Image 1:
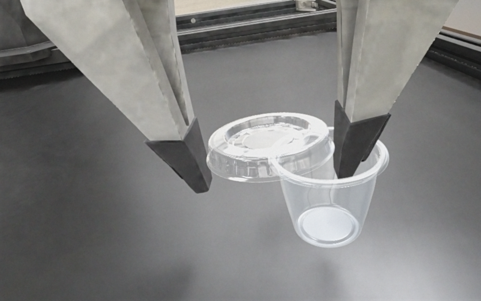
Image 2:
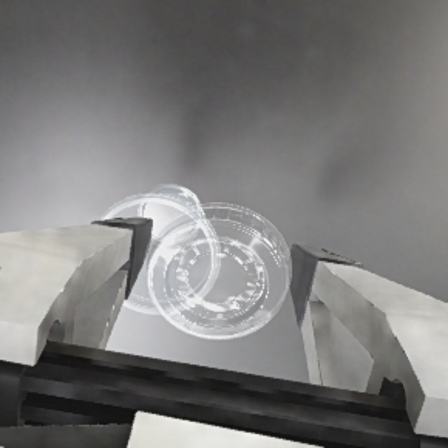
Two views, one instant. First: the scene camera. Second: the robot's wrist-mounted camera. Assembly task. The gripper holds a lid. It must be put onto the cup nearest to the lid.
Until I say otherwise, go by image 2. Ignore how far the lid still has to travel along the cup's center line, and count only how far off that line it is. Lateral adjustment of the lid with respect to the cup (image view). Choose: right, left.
Left
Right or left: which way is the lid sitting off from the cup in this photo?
right
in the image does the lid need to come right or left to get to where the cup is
left
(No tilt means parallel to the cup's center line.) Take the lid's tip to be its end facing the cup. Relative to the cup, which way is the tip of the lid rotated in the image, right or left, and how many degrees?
Left, 1.6 degrees
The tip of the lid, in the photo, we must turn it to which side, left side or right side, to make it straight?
right
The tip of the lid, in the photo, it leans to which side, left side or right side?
left
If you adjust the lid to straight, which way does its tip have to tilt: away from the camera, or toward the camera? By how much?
Away from the camera, 4.2 degrees
